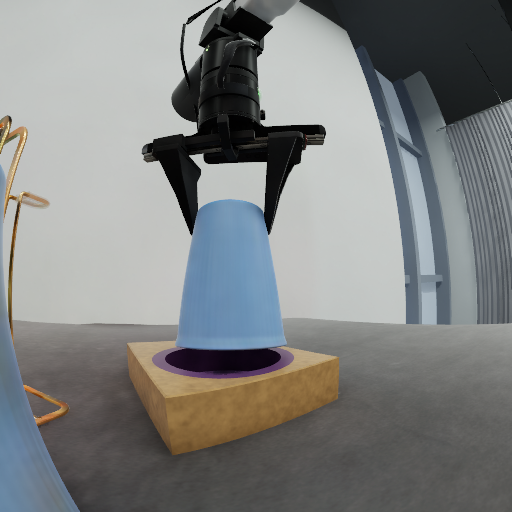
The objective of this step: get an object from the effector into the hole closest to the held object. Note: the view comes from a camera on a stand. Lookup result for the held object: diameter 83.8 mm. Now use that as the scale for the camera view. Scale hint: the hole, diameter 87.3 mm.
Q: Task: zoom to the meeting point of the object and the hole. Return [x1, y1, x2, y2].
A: [110, 180, 360, 430]
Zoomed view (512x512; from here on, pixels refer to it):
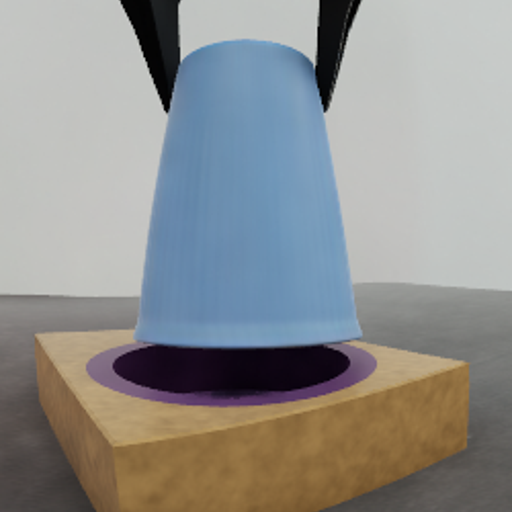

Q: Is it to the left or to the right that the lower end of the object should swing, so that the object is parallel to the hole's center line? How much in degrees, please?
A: 1° right

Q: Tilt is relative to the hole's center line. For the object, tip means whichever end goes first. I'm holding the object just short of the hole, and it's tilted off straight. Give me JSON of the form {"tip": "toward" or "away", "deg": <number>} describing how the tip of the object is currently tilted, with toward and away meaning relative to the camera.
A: {"tip": "toward", "deg": 8}
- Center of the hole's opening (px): (231, 361)
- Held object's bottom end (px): (247, 340)
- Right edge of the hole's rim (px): (347, 356)
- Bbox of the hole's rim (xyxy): [112, 338, 349, 396]
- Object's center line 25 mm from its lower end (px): (246, 273)
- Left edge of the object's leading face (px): (134, 339)
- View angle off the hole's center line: 76°
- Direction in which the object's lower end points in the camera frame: [0.02, 0.96, -0.27]
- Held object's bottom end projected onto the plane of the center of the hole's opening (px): (248, 361)
